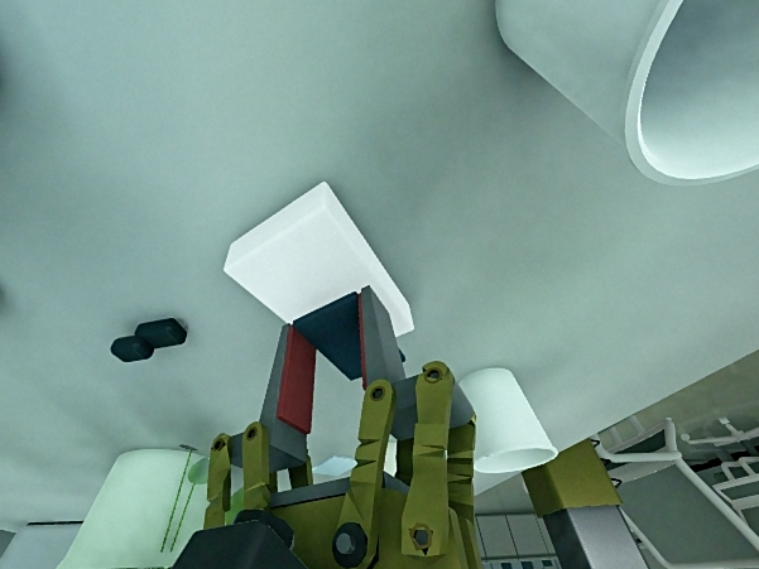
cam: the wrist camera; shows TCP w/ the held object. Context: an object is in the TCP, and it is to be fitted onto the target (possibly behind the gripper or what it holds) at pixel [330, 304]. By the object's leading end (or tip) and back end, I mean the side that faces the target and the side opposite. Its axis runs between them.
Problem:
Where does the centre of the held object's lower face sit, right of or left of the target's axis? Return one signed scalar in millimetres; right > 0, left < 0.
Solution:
12.1
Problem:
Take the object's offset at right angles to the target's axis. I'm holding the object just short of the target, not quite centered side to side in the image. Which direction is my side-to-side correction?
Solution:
Leftward.
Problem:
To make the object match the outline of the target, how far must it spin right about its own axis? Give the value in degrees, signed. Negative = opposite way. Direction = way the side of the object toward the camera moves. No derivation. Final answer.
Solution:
-0.8
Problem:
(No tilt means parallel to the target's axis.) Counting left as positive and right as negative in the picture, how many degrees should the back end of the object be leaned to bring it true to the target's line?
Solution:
-1.7°
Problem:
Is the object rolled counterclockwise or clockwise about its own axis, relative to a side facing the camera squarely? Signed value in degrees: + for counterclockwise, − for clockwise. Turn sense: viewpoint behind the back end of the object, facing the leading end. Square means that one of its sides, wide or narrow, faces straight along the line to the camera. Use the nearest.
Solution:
29.3
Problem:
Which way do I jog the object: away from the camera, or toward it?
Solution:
toward
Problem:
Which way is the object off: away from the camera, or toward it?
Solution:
away
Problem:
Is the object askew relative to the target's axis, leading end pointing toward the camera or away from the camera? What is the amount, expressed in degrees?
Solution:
3.4° away
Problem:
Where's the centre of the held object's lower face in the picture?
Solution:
(352, 339)
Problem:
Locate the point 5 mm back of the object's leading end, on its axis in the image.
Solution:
(352, 345)
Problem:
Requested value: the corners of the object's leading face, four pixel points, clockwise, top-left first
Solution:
(291, 319), (355, 289), (405, 355), (350, 375)
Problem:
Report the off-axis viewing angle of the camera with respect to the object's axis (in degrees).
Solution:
48.2
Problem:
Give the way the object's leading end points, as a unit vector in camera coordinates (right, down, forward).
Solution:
[-0.02, -0.76, 0.65]
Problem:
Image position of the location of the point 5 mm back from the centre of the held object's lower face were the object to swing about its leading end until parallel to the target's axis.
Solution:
(353, 345)
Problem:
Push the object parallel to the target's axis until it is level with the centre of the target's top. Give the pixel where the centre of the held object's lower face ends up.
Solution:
(350, 313)
